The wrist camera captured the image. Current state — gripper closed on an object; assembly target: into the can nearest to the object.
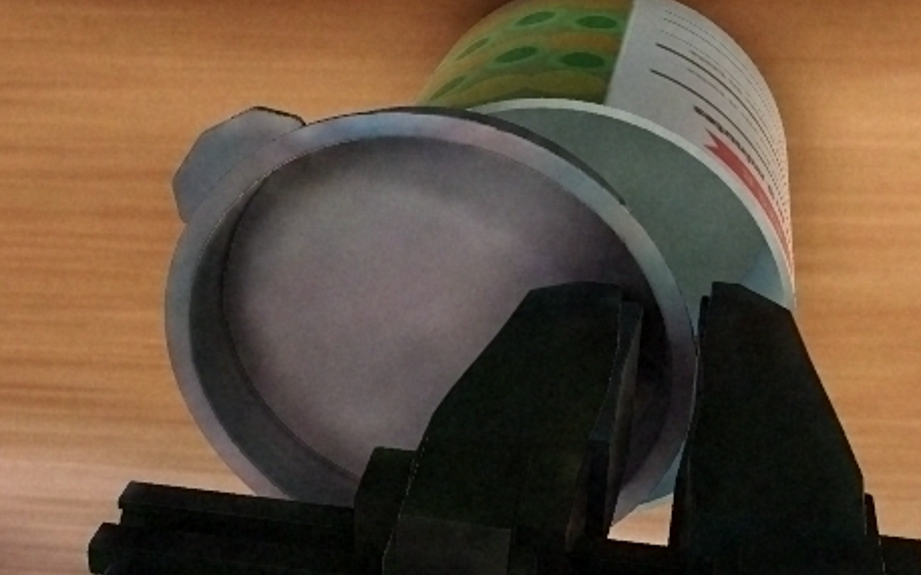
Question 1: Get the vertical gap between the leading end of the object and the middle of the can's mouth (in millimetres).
2.3 mm
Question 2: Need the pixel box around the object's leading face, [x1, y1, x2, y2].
[222, 106, 672, 498]
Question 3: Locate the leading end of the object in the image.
[445, 315]
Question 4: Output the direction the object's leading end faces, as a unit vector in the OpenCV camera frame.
[0.09, -0.42, 0.90]
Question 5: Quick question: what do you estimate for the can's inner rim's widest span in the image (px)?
462 px
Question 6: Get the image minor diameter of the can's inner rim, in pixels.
399 px
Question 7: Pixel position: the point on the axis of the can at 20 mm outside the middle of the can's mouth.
[530, 408]
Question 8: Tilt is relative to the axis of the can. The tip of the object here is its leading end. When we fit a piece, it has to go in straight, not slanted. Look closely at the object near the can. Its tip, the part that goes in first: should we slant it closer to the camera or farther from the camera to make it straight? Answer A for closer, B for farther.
B
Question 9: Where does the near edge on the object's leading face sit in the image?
[512, 119]
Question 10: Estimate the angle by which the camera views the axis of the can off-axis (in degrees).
31 degrees
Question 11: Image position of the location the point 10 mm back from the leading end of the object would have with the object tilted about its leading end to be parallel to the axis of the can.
[428, 355]
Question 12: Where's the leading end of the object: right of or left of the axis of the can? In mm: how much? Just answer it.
Left, 13.7 mm
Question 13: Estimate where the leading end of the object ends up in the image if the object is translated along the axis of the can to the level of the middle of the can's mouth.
[449, 307]
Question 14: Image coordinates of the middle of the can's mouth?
[554, 323]
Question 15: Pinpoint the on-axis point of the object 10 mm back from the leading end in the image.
[428, 358]
